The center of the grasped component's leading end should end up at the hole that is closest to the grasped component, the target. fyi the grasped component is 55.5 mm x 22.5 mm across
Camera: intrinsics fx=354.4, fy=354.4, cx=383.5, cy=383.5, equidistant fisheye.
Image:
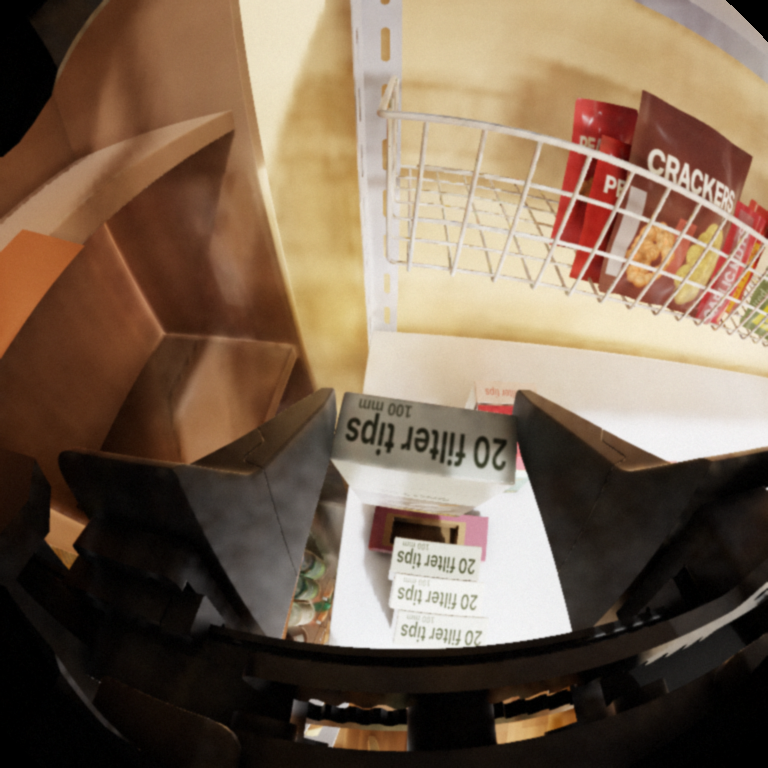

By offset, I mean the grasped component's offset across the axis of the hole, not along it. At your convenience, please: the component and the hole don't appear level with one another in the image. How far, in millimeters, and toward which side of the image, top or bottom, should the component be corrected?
Toward the bottom, 5 mm
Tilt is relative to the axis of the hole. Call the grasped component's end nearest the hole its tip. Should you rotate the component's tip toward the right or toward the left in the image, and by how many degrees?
Toward the left, 2°
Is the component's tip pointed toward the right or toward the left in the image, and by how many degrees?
Toward the right, 2°
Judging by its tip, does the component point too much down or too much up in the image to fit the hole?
up
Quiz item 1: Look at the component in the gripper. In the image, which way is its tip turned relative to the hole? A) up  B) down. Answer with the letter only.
A
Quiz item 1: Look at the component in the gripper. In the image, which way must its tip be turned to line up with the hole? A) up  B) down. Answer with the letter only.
B
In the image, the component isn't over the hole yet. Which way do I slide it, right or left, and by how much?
Right, 17 mm
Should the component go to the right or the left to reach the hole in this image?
The right
